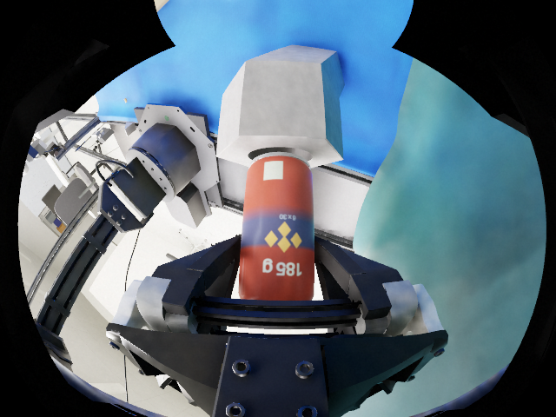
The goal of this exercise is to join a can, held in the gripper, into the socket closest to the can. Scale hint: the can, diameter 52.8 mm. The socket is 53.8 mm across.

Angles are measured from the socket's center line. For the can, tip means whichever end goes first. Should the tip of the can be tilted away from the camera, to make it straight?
No
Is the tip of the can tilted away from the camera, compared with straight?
Yes
